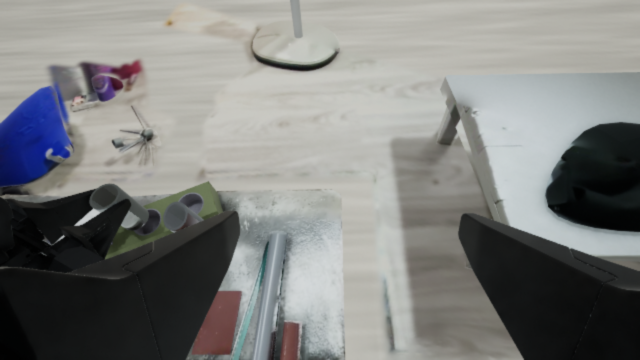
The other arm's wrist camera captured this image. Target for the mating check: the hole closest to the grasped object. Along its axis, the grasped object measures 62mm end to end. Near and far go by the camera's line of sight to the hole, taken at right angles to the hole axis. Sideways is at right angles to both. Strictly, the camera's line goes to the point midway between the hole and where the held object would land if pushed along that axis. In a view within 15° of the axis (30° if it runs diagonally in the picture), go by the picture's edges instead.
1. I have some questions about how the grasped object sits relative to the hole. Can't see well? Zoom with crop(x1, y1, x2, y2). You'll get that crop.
crop(70, 200, 170, 300)
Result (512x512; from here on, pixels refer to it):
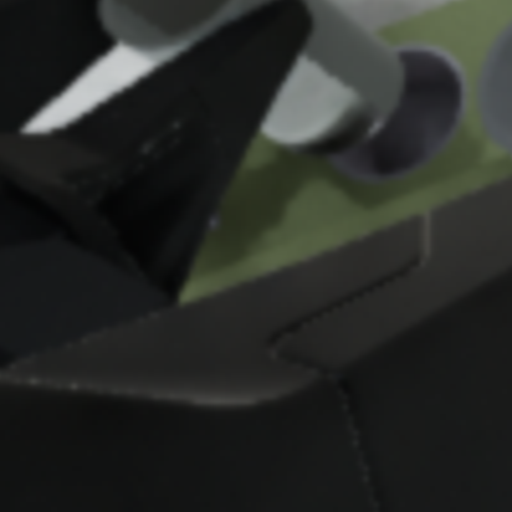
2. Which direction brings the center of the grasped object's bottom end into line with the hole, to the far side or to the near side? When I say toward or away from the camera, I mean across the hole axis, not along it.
near side
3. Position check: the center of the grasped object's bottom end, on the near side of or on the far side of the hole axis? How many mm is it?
8.3 mm to the far side
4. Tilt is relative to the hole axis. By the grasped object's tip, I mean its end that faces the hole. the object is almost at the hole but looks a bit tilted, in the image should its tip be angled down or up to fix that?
its tip should be angled up.
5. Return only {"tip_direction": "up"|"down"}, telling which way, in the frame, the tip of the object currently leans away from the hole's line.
{"tip_direction": "down"}
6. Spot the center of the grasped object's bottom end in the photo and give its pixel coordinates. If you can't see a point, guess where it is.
[338, 95]
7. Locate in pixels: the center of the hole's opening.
[395, 111]
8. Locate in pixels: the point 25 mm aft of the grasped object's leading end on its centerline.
[280, 53]
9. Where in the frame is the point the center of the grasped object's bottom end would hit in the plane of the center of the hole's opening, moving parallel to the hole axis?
[362, 109]
